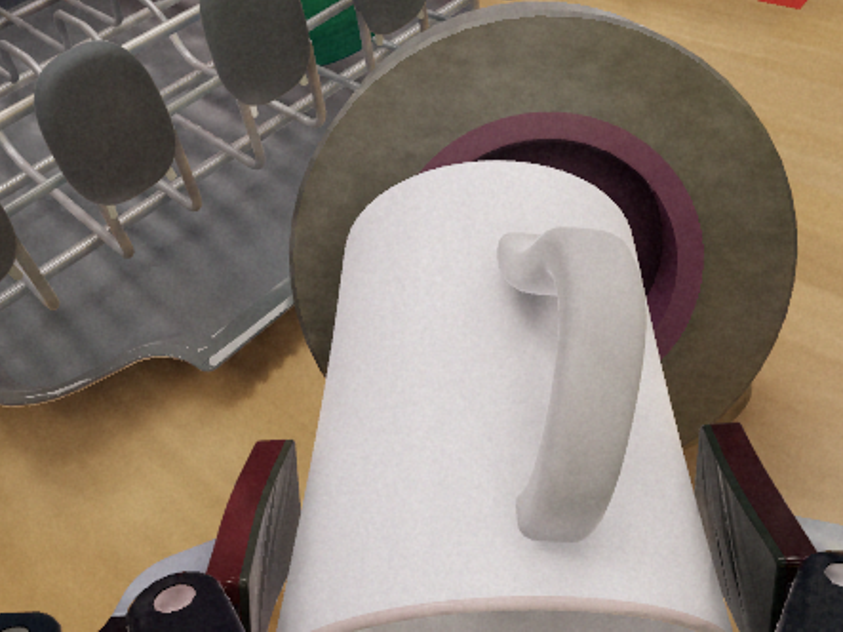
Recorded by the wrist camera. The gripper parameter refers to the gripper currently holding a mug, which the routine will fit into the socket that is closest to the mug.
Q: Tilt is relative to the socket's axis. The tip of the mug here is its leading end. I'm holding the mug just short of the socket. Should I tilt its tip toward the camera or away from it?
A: Away from the camera.
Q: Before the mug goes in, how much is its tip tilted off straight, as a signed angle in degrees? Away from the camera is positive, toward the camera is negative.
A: -32°
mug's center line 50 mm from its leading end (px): (499, 474)
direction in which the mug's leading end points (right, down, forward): [-0.04, -0.73, 0.68]
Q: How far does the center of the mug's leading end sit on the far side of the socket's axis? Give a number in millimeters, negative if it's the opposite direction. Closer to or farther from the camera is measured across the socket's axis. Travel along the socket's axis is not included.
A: -12.3
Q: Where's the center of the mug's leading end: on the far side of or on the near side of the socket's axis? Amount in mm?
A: near side, 12.3 mm
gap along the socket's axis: 19.4 mm
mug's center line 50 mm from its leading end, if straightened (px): (496, 362)
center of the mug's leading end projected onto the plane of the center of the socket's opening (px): (487, 230)
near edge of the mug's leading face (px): (463, 160)
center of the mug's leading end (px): (489, 257)
